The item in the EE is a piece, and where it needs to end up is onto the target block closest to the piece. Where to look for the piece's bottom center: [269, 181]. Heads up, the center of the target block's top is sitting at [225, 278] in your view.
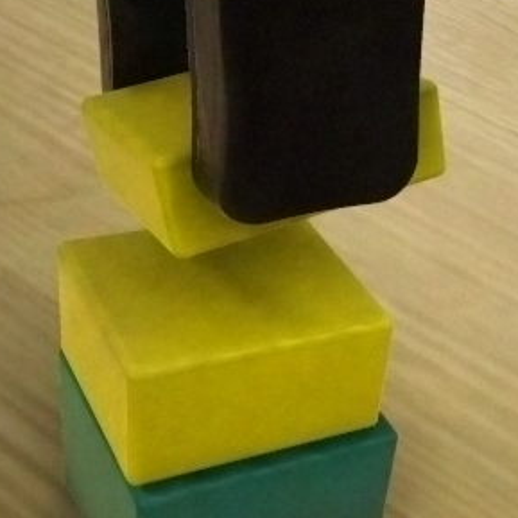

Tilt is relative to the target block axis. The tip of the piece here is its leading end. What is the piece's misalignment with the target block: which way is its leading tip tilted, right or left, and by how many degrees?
Right, 15 degrees
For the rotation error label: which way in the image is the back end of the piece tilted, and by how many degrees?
Left, 15°
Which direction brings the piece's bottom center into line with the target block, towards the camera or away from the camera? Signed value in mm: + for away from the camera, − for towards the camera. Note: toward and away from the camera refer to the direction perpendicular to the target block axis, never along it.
-2.4
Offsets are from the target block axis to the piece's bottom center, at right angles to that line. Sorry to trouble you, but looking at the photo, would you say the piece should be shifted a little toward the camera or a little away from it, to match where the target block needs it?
toward
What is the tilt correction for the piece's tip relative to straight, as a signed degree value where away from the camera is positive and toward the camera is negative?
+7°
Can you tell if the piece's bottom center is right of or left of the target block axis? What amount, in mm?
right, 4.3 mm
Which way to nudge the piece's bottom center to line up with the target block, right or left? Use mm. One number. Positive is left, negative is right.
4.3
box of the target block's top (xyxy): [53, 203, 399, 375]
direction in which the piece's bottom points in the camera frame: [0.11, 0.86, 0.50]
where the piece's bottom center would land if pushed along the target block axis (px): [262, 270]
